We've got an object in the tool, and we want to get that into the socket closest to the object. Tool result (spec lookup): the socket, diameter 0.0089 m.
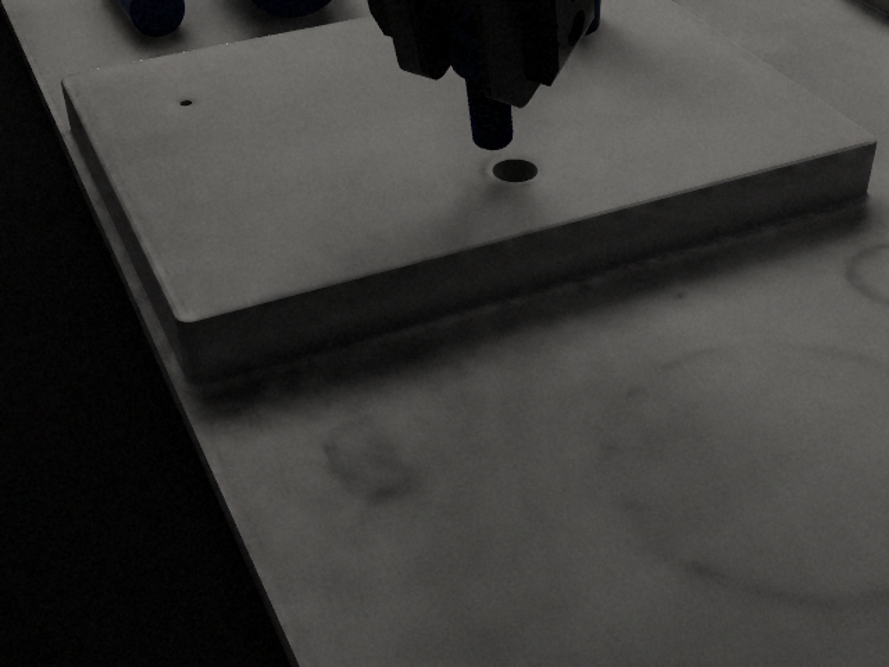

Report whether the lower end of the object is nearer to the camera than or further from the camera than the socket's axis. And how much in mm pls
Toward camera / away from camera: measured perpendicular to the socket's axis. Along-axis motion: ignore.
1 mm further

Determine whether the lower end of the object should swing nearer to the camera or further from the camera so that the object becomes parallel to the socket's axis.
Nearer

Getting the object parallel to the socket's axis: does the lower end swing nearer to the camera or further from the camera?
Nearer

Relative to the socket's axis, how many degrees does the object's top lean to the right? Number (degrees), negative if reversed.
-5

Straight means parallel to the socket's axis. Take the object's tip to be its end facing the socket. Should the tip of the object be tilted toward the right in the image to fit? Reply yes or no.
no
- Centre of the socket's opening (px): (515, 170)
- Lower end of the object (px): (493, 137)
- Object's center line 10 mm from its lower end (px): (489, 100)
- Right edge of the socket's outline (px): (537, 170)
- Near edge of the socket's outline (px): (515, 181)
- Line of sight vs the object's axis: 46°
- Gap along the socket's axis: 7 mm
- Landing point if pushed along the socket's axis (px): (492, 168)
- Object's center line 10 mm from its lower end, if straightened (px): (493, 91)
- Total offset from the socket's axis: 5 mm
